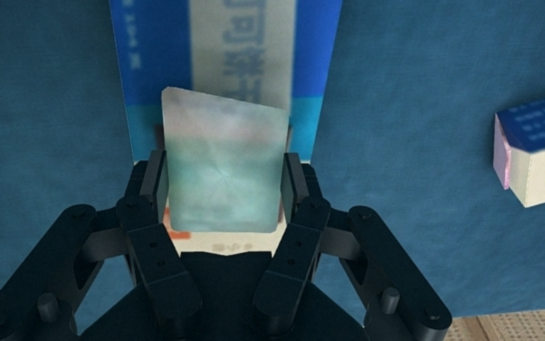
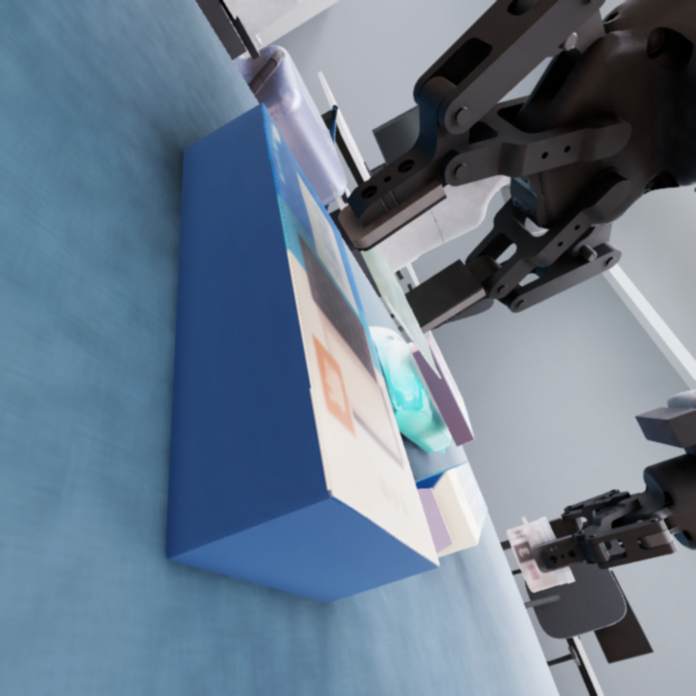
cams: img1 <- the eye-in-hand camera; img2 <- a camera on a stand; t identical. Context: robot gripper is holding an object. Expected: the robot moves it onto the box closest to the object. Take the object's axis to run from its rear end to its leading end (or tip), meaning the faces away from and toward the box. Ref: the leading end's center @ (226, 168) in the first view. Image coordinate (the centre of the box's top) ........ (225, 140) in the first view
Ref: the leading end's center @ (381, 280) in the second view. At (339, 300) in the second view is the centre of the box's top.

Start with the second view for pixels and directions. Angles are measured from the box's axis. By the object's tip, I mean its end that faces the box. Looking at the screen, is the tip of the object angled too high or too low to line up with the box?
Too low
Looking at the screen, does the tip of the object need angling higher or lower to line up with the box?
Higher
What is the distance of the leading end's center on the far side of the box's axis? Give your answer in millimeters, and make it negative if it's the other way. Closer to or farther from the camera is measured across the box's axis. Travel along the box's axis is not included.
-1.0
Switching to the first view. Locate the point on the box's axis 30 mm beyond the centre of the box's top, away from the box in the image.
(228, 180)
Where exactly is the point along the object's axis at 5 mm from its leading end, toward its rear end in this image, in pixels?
(226, 174)
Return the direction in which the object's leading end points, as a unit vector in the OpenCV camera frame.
[-0.07, -0.61, 0.79]
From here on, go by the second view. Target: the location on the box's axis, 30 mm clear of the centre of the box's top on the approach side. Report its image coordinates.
(401, 271)
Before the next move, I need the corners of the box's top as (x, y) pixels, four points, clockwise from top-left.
(262, 100), (341, 232), (442, 566), (335, 496)
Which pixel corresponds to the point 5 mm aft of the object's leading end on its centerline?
(391, 274)
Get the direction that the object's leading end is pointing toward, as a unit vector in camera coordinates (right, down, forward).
[-0.85, 0.49, 0.20]
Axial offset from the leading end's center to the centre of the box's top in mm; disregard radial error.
20.6 mm
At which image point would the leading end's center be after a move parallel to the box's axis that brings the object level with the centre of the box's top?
(339, 300)
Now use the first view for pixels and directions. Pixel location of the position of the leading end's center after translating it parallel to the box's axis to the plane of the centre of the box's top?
(224, 141)
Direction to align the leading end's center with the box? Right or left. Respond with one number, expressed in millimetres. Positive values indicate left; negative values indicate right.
-0.8
